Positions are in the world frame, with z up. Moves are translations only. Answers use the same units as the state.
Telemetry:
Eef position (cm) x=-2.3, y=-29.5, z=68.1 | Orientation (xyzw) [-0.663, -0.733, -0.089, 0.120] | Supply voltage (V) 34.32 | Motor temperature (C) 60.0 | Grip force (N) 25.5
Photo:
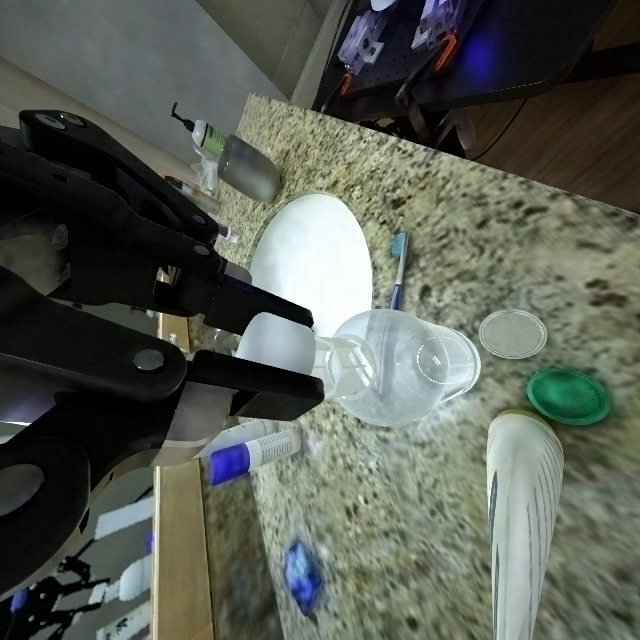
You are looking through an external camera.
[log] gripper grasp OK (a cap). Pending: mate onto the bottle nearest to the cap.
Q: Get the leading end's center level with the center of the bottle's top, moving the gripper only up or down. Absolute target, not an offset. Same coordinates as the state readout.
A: x=-2.3, y=-29.5, z=67.7

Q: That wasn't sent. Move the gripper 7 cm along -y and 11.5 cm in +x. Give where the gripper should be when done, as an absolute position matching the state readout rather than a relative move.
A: x=9.2, y=-36.5, z=68.1
